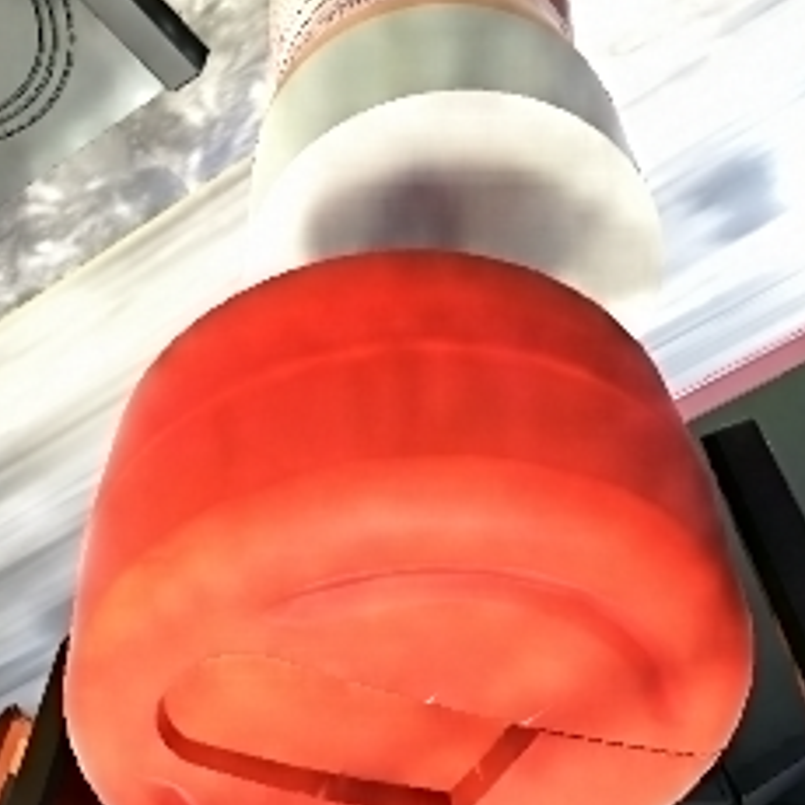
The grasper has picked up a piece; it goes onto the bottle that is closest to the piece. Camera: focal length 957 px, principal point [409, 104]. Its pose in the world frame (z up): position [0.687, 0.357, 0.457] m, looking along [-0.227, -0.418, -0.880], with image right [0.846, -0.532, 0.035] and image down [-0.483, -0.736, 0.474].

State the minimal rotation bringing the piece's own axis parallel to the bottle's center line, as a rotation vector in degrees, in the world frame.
[-1, -1, 0]
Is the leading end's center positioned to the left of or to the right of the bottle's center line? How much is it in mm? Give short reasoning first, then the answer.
Leading end at [397, 481], bottle at [455, 285]
Gap along the axis ≈ 31.0 mm
Pushed straight on, it lands at [392, 320]
Its miss has a component of 65.0 px to the left
Scale that way ≈ 6.39 px/mm
Offset = 65.0 / 6.39 = 10.2 mm
Final answer: left, 10.2 mm
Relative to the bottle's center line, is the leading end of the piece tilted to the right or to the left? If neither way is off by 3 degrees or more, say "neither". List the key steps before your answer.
Leading end at [397, 481]
30 mm back along its center line: [410, 722]
If it were straight, that would be at [404, 723]
The difference has a component of 6.2 px to the right
At about 9.81 px/mm, that's 6.2 / 9.81 = 0.6 mm
Its rear end leans asin(0.6 / 30) = 1° that way, so its leading end points to the left
Final answer: neither
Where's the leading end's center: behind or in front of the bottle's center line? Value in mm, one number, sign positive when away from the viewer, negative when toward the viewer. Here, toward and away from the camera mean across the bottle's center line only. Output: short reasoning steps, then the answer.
Leading end at [397, 481], bottle at [455, 285]
Gap along the axis ≈ 31.0 mm
Pushed straight on, it lands at [392, 320]
Its miss has a component of 30.6 px away from the viewer
Scale that way ≈ 4.99 px/mm
Offset = 30.6 / 4.99 = 6.1 mm
Final answer: +6.1
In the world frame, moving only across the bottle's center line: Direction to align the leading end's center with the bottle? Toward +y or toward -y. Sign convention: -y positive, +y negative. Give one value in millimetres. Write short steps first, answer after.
Move to the right ≈ 10.2 mm, along [0.88, -0.48, 0.00]
Move away from the viewer ≈ -6.1 mm, along [-0.48, -0.88, 0.00]
y: 10.2 × -0.48 + -6.1 × -0.88 = 0.5 mm
Final answer: -0.5
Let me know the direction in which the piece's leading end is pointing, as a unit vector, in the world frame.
[-0.02, 0.01, -1.00]
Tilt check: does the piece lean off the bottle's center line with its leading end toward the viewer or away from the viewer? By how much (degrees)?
0 degrees
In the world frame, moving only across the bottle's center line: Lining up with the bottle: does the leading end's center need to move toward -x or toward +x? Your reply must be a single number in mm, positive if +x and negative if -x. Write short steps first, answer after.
Move to the right ≈ 10.2 mm, along [0.88, -0.48, 0.00]
Move away from the viewer ≈ -6.1 mm, along [-0.48, -0.88, 0.00]
x: 10.2 × 0.88 + -6.1 × -0.48 = 11.9 mm
Final answer: +11.9
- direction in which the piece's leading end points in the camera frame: [-0.06, -0.47, 0.88]
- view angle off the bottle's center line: 39 degrees
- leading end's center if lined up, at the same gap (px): [474, 442]
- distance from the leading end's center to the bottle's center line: 11.9 mm
